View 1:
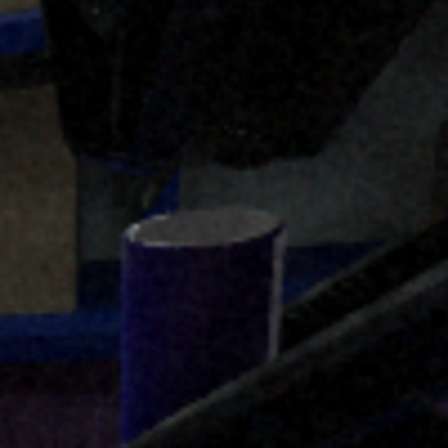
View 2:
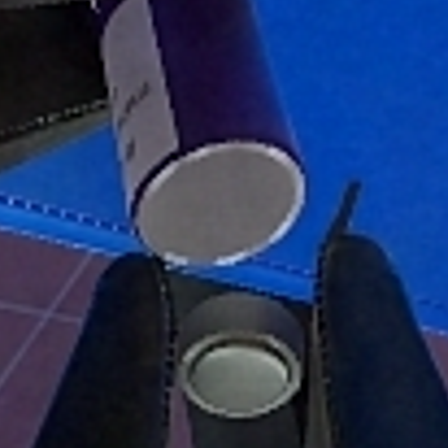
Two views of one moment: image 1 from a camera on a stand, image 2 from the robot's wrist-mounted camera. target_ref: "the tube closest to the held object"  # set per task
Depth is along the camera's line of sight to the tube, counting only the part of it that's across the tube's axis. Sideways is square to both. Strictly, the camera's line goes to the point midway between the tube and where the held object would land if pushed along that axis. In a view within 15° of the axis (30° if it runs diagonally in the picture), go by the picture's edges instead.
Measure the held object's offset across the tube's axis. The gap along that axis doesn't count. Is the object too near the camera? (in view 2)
No
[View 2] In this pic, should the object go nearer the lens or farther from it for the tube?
Nearer
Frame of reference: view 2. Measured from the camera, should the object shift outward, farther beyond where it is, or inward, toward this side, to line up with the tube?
Inward
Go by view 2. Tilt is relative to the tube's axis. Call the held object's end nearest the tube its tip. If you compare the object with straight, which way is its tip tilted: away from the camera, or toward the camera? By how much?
Away from the camera, 6 degrees
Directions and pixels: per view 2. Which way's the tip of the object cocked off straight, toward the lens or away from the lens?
Away
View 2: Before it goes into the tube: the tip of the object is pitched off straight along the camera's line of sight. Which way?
Away from the lens
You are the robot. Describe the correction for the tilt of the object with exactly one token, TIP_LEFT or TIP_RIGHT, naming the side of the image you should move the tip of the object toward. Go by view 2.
TIP_LEFT
